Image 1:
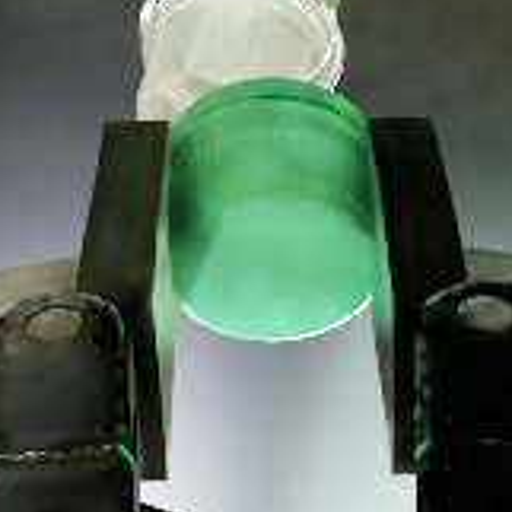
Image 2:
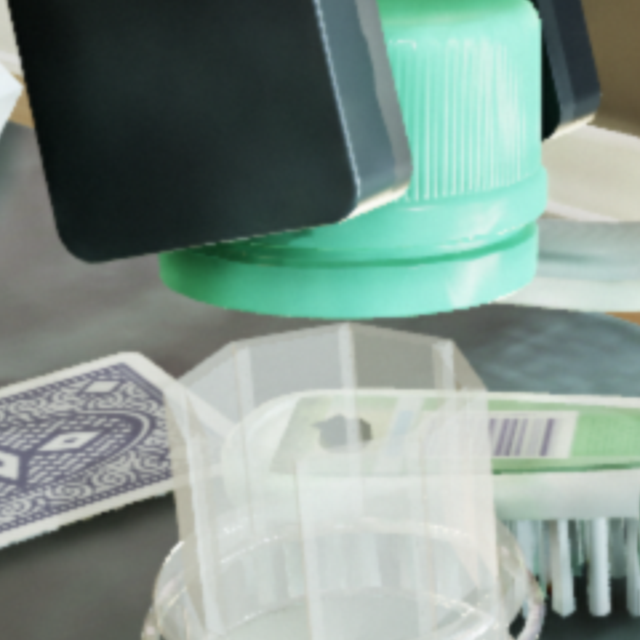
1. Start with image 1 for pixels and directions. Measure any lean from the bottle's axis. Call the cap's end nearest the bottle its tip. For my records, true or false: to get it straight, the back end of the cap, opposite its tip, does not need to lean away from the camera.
False

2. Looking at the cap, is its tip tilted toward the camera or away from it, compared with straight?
away

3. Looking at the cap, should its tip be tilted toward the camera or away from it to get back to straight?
toward

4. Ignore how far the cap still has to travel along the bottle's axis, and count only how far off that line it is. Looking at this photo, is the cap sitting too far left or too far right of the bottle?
It's sitting too far right.

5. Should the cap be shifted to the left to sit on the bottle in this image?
Yes

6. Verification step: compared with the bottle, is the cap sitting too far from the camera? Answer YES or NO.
NO

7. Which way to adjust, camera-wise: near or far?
Far.

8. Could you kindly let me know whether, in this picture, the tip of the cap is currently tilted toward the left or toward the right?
The tip is tilted toward the left.
